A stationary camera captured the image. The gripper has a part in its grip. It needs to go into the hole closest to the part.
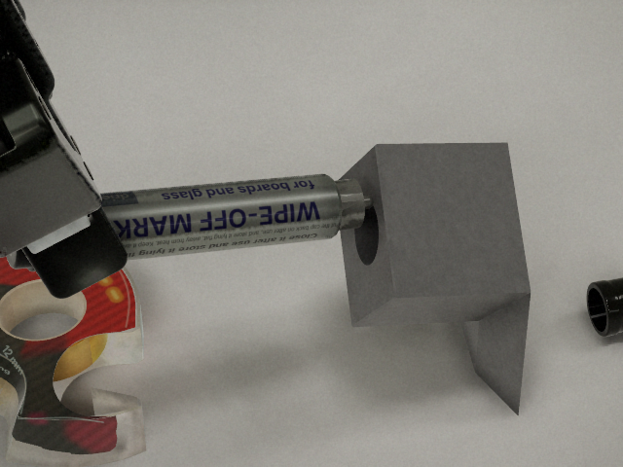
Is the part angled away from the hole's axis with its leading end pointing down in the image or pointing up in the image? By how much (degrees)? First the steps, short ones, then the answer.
Leading end at (372, 201)
50 mm back along its center line: (207, 217)
If it were straight, that would be at (202, 205)
The difference has a component of 12.2 px down in the image
At about 3.67 px/mm, that's 12.2 / 3.67 = 3.3 mm
Its tail end leans asin(3.3 / 50) = 4° that way, so its leading end points up in the image
Answer: up, 4°
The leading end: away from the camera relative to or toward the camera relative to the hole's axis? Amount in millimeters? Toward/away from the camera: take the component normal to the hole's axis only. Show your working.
Leading end at (372, 201), hole at (366, 232)
Gap along the axis ≈ 1.5 mm
Pushed straight in, it lands at (377, 201)
Its miss has a component of 12.1 px toward the camera
Scale that way ≈ 1.27 px/mm
Offset = 12.1 / 1.27 = 9.5 mm
Answer: toward, 9.5 mm
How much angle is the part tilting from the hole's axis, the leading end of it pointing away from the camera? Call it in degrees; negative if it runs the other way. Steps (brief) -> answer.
If it were straight, the part would be seen about 69° from end-on
It's seen about 64° from end-on
Its tail end leans 69 - 64 = 5° toward the camera, so its leading end points away from the camera
Answer: +5
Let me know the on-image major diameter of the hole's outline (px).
66 px
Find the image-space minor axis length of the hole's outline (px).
24 px
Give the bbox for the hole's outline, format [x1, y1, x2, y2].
[354, 199, 378, 265]
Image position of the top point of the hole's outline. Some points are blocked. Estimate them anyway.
(365, 199)
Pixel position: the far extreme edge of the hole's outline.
(354, 232)
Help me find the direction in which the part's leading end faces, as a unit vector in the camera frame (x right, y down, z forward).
[0.91, -0.10, 0.40]
